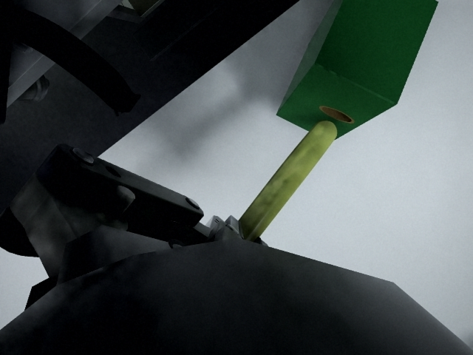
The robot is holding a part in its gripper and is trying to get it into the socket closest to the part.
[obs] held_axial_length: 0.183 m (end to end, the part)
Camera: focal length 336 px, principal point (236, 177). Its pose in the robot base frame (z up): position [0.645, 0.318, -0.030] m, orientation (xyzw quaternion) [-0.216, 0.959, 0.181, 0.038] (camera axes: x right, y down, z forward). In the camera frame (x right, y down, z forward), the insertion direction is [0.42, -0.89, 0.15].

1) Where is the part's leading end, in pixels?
(330, 124)

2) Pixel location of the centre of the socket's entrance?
(336, 114)

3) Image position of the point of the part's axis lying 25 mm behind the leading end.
(301, 161)

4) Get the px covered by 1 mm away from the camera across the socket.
0.9

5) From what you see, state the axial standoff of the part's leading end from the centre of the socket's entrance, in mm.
2.9

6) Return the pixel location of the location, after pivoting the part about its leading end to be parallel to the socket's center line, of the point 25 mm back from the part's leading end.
(312, 166)

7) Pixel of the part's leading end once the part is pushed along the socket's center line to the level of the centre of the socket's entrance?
(333, 119)

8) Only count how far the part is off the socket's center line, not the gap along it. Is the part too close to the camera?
No.

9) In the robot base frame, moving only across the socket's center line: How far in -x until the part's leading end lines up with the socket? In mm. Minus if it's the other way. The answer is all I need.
-0.6

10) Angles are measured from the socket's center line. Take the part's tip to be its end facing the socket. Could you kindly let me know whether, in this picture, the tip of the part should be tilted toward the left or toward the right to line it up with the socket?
The tip should be tilted toward the left.

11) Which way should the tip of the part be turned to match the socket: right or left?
Left

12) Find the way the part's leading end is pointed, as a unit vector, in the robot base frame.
[-0.23, -0.88, -0.41]

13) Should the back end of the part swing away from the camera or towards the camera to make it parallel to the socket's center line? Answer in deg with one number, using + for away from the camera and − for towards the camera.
-2.1

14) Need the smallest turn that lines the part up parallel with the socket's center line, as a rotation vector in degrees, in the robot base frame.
[5, -7, 12]

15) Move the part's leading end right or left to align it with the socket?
Right

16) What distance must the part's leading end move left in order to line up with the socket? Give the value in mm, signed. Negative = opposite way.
-0.8

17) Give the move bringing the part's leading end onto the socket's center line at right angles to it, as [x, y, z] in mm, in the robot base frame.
[0.6, -3.4, 5.9]

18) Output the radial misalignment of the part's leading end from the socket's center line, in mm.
6.9
